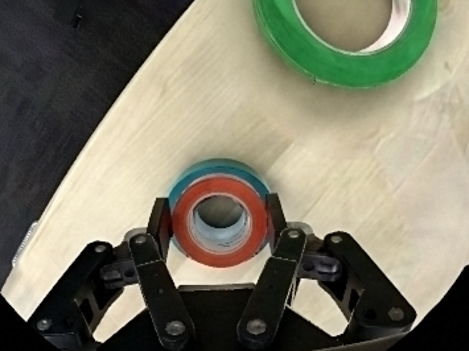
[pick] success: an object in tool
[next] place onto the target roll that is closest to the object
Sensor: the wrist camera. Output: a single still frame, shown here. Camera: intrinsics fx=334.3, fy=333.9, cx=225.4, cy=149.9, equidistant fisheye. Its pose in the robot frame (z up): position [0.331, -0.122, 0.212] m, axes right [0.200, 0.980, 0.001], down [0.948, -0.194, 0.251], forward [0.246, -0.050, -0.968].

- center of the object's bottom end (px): [220, 215]
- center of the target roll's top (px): [220, 220]
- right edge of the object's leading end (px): [263, 216]
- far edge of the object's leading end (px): [218, 256]
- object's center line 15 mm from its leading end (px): [219, 221]
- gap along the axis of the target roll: 9.2 mm
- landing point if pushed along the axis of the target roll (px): [220, 209]

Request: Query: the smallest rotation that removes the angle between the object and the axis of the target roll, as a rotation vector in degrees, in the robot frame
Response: [2, 12, 0]

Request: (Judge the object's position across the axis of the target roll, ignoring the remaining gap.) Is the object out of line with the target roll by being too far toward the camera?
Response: Yes

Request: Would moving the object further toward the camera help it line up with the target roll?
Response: No

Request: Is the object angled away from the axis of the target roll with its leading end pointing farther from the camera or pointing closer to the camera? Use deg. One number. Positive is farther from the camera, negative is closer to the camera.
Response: 12

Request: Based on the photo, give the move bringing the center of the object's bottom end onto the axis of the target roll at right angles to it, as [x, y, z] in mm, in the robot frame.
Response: [7.9, -1.9, 0.0]

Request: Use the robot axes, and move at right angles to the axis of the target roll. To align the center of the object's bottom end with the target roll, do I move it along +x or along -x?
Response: +x
